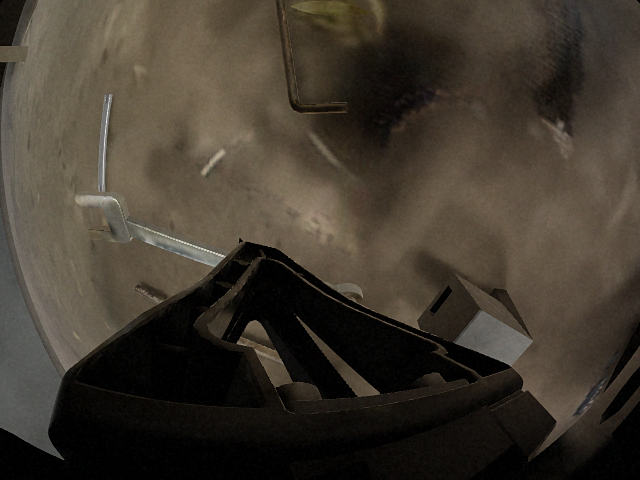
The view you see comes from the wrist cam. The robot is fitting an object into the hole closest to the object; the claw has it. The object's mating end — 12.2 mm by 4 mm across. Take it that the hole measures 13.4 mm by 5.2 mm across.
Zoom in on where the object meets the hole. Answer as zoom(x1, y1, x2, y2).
zoom(310, 250, 480, 420)
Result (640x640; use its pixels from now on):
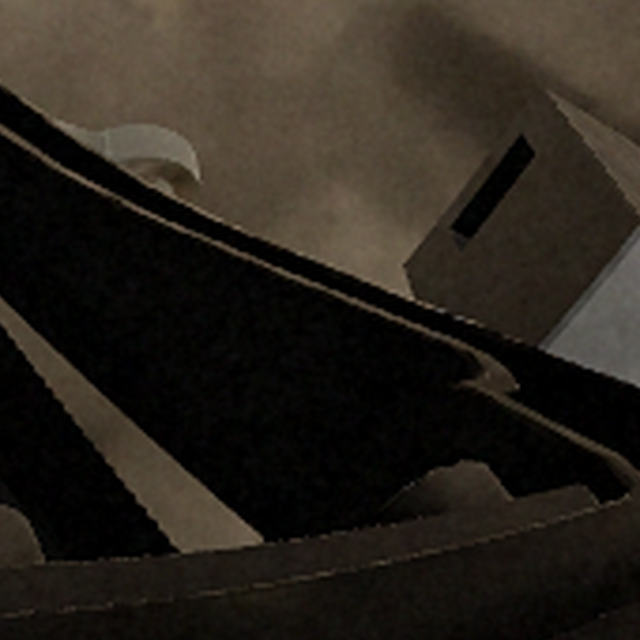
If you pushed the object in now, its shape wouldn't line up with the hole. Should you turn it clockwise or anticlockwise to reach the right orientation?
Turn it anticlockwise.
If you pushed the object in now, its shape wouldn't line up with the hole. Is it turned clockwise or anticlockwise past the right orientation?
It's turned clockwise past it.
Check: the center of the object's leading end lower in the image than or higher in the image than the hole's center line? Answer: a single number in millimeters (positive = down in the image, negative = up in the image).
+14.7
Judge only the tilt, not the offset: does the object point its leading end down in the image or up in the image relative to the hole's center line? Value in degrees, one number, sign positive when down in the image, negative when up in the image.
-9.7
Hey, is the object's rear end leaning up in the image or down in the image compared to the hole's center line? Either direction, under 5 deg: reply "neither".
down
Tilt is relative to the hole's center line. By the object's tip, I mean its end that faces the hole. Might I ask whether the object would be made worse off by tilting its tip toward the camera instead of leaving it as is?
No
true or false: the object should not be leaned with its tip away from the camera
true
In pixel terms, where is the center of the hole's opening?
(491, 192)
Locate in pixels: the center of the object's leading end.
(189, 197)
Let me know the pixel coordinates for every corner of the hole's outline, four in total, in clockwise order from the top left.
(521, 132), (535, 154), (460, 252), (449, 227)
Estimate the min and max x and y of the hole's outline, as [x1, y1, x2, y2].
[449, 132, 535, 252]
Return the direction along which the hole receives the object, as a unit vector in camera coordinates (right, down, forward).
[0.88, 0.48, 0.03]
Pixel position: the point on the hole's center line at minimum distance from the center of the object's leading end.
(261, 65)
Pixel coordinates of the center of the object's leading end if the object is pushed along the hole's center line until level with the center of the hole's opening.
(425, 315)
